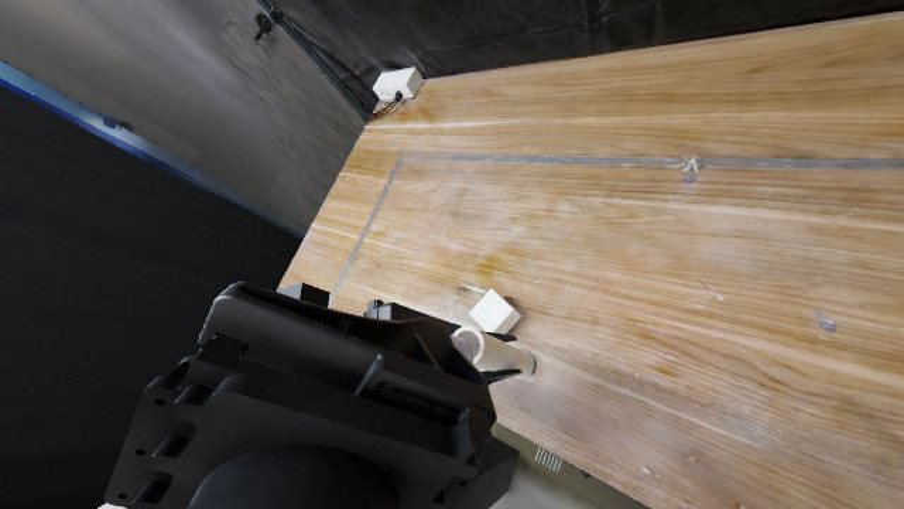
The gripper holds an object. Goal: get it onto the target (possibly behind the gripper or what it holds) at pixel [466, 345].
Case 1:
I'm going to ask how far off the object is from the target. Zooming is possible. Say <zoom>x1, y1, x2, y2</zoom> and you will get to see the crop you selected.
<zoom>370, 280, 520, 430</zoom>
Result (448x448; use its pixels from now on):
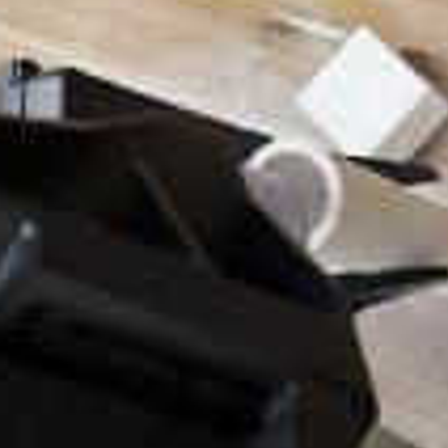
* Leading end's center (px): [260, 250]
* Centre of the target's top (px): [287, 196]
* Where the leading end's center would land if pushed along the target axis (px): [279, 254]
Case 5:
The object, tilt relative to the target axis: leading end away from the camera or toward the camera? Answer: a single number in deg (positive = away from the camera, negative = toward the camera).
-26
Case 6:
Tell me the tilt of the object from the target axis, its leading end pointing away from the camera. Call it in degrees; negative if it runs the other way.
-26
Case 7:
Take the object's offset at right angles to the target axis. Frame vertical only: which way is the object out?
Toward the bottom
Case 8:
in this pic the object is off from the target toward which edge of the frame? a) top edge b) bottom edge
b
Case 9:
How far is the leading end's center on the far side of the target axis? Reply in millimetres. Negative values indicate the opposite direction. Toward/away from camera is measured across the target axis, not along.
-1
